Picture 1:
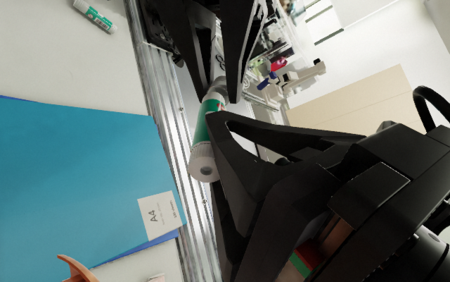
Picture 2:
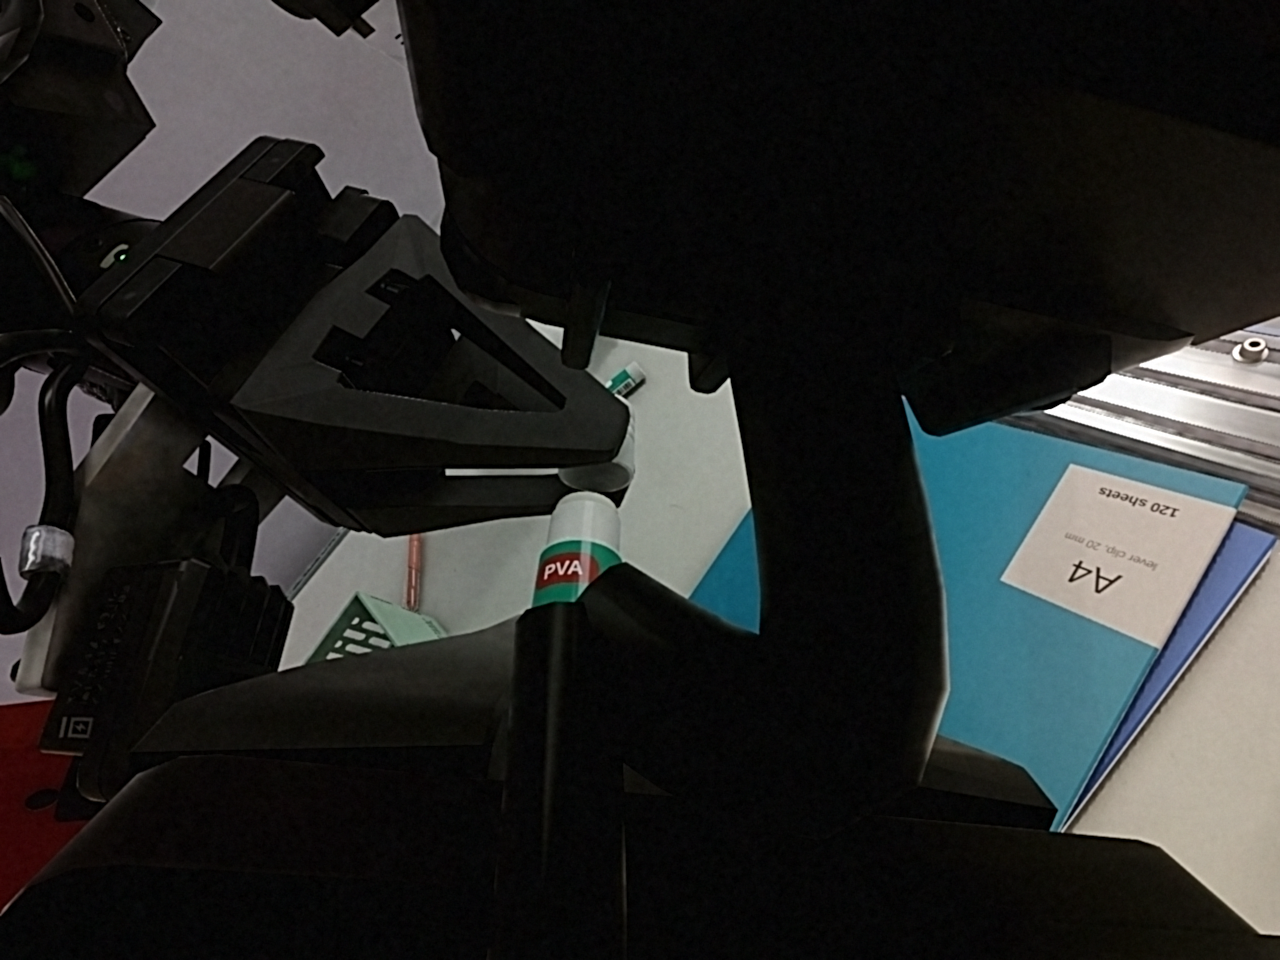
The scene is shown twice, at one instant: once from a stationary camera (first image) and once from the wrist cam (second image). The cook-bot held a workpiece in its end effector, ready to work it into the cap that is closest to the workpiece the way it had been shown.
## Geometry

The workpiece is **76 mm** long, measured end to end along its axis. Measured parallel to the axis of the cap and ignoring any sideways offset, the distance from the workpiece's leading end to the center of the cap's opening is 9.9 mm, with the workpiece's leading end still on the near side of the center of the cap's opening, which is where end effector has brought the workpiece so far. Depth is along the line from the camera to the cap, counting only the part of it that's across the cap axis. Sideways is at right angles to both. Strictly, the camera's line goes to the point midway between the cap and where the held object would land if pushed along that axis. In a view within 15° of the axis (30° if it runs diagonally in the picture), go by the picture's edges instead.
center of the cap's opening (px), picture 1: x=217, y=96
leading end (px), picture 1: x=213, y=100
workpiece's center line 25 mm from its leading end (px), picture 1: x=212, y=117
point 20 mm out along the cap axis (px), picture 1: x=210, y=109
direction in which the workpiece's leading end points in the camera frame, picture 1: [0.01, -0.60, 0.80]
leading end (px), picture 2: x=587, y=510
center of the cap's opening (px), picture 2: x=596, y=475
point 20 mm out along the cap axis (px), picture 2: x=592, y=548
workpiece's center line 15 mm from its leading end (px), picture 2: x=581, y=560
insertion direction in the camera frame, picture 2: [0.01, -0.88, 0.47]
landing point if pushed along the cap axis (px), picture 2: x=589, y=476
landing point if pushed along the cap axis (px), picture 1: x=217, y=94
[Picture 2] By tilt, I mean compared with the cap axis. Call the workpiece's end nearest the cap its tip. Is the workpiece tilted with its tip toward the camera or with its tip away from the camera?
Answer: It's tilted 14° with its tip away from the camera.
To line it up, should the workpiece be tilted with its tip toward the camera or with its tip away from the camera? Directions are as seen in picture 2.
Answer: Tilt it 14° with its tip toward the camera.
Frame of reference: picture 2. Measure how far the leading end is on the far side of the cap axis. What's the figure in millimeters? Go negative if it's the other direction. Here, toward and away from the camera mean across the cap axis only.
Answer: 0
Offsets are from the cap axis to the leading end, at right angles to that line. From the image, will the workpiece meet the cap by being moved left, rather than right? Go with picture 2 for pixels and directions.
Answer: No
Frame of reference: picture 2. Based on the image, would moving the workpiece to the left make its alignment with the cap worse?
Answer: Yes
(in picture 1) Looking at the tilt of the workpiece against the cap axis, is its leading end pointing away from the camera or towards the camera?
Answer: away
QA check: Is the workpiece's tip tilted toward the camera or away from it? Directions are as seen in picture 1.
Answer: The tip is tilted 9° away from the camera.
